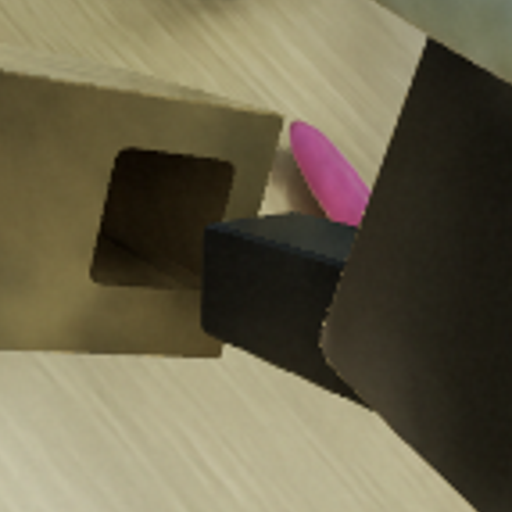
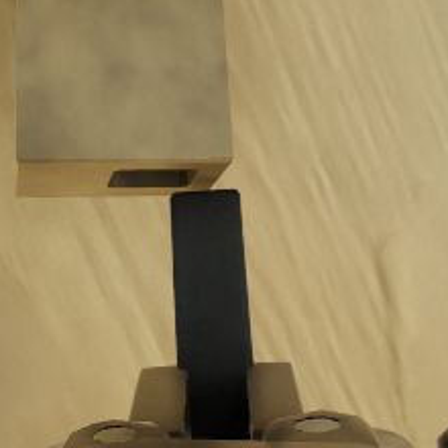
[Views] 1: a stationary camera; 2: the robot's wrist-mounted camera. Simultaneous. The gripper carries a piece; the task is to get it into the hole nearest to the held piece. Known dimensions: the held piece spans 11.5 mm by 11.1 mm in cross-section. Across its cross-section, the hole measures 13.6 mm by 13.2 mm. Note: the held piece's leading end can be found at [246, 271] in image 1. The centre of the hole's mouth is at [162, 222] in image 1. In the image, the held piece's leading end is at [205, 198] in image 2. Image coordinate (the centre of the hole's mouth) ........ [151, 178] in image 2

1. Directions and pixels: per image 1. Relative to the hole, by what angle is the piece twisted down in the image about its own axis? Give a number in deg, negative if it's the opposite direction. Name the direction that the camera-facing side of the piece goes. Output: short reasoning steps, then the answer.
Across its leading end, its midline runs from [244, 324] to [247, 215]
Matched to the hole, that would run from [234, 325] to [257, 215]
So it's rolled about 12° down in the image
So: 12

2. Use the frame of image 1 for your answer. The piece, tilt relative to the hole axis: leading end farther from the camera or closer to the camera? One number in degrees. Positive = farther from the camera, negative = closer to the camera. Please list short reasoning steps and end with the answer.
If it were straight, the piece would be seen about 39° from end-on
It's seen about 37° from end-on
Its back end leans 39 - 37 = 2° closer to the camera, so its leading end points farther from the camera
So: 2

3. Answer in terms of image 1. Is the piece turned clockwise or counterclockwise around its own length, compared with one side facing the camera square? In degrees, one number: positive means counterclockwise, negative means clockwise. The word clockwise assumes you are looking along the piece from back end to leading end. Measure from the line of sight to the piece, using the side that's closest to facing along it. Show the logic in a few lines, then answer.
Across its leading end, its midline runs from [244, 324] to [247, 215]
Square to the camera, that would run from [226, 324] to [266, 217]
So it's rolled about 23° counterclockwise
So: 23

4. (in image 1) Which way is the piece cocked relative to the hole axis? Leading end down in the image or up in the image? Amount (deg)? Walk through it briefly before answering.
Leading end at [246, 271]
10 mm back along its center line: [309, 292]
If it were straight, that would be at [307, 303]
The difference has a component of 9.8 px up in the image
At about 11.31 px/mm, that's 9.8 / 11.31 = 0.9 mm
Its back end leans asin(0.9 / 10) = 5° that way, so its leading end points down in the image
So: 5° down

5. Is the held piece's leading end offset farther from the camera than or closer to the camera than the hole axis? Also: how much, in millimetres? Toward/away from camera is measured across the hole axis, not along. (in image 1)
9.8 mm farther

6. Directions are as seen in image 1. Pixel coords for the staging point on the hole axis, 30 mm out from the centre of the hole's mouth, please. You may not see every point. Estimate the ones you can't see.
[367, 326]

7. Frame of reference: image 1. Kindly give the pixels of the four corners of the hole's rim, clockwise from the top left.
[116, 145], [238, 161], [204, 292], [86, 283]

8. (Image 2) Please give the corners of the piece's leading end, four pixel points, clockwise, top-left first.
[168, 190], [240, 186], [241, 206], [173, 210]

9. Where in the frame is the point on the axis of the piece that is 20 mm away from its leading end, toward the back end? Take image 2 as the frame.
[213, 326]

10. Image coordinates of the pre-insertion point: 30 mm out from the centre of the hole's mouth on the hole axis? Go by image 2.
[159, 380]

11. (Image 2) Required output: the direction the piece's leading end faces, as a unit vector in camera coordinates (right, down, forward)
[-0.03, -0.87, 0.49]

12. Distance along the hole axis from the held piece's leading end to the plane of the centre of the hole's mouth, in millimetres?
2.5 mm

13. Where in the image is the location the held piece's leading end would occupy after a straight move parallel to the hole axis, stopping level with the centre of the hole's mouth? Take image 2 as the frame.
[204, 182]

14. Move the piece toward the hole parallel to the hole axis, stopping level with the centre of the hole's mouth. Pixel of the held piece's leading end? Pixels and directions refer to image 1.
[232, 263]

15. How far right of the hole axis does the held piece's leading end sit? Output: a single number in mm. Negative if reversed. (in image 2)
8.5

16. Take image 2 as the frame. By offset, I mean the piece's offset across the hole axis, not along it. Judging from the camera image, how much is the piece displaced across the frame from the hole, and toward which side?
8.5 mm toward the right
